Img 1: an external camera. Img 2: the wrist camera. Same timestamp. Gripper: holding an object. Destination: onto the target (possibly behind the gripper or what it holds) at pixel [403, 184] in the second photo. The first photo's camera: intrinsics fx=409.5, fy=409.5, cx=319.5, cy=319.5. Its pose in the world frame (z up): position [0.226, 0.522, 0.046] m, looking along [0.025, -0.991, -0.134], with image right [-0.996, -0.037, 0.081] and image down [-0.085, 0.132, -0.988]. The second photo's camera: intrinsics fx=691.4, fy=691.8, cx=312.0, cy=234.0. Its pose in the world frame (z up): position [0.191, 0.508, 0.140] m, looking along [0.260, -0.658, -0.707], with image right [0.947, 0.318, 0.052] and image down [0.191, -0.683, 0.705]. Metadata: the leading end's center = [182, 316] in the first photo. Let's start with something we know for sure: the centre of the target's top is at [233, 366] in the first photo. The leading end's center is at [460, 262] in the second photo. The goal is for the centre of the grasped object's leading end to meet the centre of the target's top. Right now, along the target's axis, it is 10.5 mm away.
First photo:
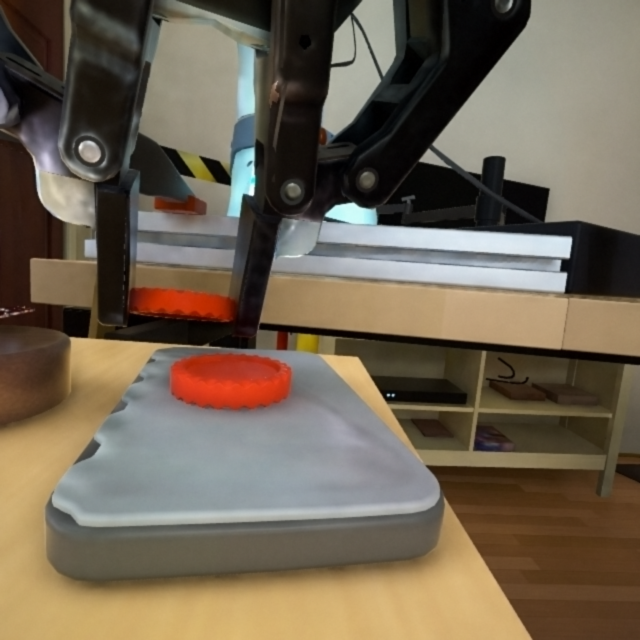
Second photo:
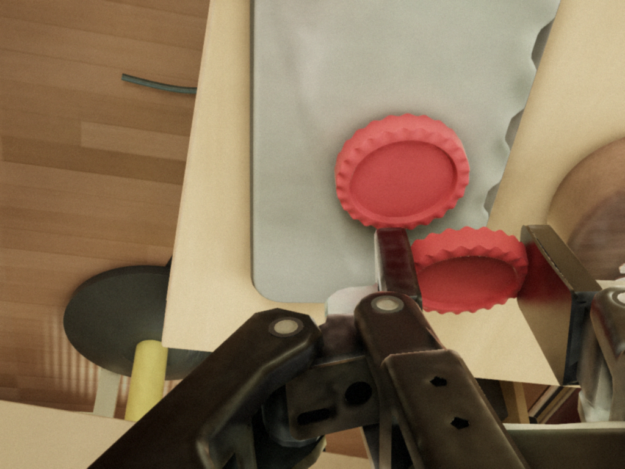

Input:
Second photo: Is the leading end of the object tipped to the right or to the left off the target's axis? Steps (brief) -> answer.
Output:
Leading end at [460, 262]
10 mm back along its center line: [465, 298]
If it were straight, that would be at [468, 293]
The difference has a component of 4.4 px to the left
At about 4.32 px/mm, that's 4.4 / 4.32 = 1.0 mm
Its back end leans asin(1.0 / 10) = 6° that way, so its leading end points to the right
Final answer: Right
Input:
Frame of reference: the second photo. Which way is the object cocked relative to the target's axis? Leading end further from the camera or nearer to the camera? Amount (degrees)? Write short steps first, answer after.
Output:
Leading end at [460, 262]
10 mm back along its center line: [465, 298]
If it were straight, that would be at [468, 293]
The difference has a component of 4.5 px further from the camera
At about 2.63 px/mm, that's 4.5 / 2.63 = 1.7 mm
Its back end leans asin(1.7 / 10) = 10° that way, so its leading end points nearer to the camera
Final answer: Nearer, 10°
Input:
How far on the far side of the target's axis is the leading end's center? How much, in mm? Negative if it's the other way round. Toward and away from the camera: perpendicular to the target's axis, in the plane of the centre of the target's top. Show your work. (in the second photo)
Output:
The second photo: leading end at [460, 262], target at [403, 184]
The first photo: leading end at [182, 316], target at [233, 366]
Let g be the gap along the axis, d the offset away from the second photo's camera, and s the offset to the right in the second photo
s ≈ 8.7 mm
In the second photo it looks 21.6 mm out along the axis: 0.67 g + 0.74 d - 0.03 s = 21.6
In the first photo it looks 14.0 mm out along the axis: 0.97 g + 0.24 d - 0.1 s = 14.0
Solving: g = 10.3 mm, d = 20.2 mm
Final answer: 20.2
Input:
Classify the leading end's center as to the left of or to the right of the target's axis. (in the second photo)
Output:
Right
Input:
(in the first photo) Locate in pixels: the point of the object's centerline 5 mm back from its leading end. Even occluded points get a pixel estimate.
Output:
[183, 300]
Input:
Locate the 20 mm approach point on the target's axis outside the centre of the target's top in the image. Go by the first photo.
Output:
[237, 292]
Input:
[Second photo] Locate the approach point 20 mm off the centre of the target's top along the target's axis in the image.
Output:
[416, 244]
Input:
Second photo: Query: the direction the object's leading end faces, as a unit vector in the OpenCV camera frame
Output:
[0.00, -0.83, 0.56]
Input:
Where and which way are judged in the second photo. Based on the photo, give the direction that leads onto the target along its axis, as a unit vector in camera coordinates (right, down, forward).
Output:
[-0.05, -0.71, 0.71]
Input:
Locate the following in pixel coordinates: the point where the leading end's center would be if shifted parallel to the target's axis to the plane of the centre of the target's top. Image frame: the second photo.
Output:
[451, 232]
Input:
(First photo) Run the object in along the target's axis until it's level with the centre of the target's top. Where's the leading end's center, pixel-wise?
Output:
[181, 351]
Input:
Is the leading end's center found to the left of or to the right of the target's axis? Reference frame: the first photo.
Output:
Left
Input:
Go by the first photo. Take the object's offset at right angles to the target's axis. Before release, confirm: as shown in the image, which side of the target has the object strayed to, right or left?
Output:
Left
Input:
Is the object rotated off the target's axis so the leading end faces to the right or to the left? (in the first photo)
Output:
Left
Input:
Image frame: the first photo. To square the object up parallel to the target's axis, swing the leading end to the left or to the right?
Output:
Right
